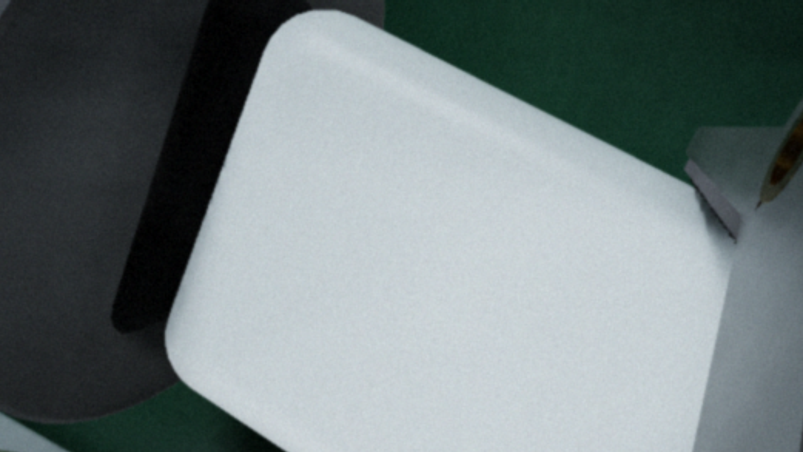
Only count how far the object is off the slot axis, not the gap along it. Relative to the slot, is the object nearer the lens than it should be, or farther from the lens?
Nearer
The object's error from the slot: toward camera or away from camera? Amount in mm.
Toward camera, 8 mm.
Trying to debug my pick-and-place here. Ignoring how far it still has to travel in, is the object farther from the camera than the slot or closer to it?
Closer
